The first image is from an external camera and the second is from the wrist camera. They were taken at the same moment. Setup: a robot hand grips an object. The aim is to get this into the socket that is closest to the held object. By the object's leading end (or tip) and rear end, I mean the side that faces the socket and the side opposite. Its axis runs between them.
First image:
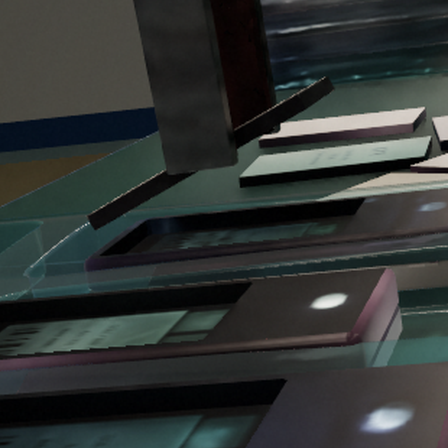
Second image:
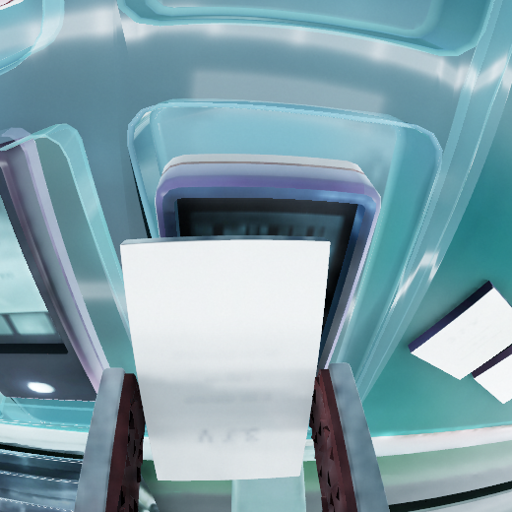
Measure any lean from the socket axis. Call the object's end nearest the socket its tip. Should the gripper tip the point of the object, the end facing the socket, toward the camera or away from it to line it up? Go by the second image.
Toward the camera
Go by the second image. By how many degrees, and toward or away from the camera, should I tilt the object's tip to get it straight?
23 degrees, toward the camera.
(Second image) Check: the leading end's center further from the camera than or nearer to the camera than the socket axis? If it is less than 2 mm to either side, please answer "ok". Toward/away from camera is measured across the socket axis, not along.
ok
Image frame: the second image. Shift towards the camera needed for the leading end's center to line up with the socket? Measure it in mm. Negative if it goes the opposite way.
0.0
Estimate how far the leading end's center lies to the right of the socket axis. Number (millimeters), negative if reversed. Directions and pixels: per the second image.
-10.2
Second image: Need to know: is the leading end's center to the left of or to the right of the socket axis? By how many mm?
10.2 mm left
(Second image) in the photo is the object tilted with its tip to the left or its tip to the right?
left
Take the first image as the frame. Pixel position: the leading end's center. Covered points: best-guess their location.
(218,158)
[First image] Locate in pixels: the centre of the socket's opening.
(237,226)
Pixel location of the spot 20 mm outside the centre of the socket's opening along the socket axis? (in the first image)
(226,157)
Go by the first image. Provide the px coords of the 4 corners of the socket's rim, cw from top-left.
(96,256), (146,219), (367,197), (342,233)
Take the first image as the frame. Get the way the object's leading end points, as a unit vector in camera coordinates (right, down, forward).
[0.50, 0.86, 0.11]
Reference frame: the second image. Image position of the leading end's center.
(226,374)
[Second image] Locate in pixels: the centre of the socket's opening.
(262,308)
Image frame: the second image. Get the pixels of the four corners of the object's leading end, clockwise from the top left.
(125,239), (324,236), (297,465), (159,469)
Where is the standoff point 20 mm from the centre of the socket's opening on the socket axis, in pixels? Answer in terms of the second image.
(268,366)
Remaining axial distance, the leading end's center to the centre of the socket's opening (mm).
21.8 mm
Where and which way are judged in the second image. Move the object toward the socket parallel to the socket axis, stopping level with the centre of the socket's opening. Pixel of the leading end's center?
(226,310)
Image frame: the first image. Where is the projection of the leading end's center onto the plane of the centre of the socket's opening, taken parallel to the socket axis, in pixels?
(231,234)
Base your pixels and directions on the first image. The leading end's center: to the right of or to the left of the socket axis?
Left
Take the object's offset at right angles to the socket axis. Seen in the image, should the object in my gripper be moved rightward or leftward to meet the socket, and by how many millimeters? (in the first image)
Rightward, 2.1 mm
